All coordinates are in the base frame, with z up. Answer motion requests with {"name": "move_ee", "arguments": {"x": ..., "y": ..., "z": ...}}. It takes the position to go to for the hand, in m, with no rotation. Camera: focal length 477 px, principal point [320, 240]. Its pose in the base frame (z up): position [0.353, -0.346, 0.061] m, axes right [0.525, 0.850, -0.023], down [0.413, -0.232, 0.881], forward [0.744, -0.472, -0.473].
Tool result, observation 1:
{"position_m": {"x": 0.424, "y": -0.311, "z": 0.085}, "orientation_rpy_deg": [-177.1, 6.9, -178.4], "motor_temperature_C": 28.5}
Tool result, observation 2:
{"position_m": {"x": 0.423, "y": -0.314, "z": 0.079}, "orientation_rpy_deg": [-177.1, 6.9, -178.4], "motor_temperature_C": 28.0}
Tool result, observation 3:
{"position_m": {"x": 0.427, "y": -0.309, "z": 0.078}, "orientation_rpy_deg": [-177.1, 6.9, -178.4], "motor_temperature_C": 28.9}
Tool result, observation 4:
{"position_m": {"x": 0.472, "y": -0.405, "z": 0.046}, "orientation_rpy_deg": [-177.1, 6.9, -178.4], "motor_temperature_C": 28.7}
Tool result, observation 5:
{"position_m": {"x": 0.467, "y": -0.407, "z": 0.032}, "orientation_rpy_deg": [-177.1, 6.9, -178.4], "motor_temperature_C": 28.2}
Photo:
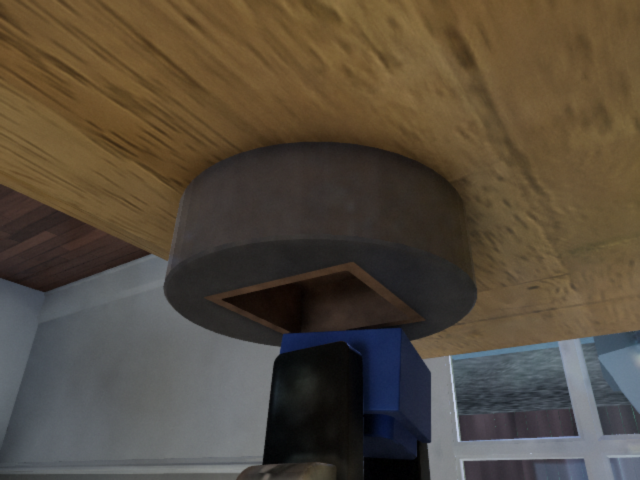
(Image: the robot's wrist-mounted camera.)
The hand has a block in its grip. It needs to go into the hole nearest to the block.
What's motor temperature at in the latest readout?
28.2 C

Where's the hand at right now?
{"x": 0.467, "y": -0.407, "z": 0.032}

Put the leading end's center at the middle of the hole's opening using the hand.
{"name": "move_ee", "arguments": {"x": 0.444, "y": -0.406, "z": 0.027}}
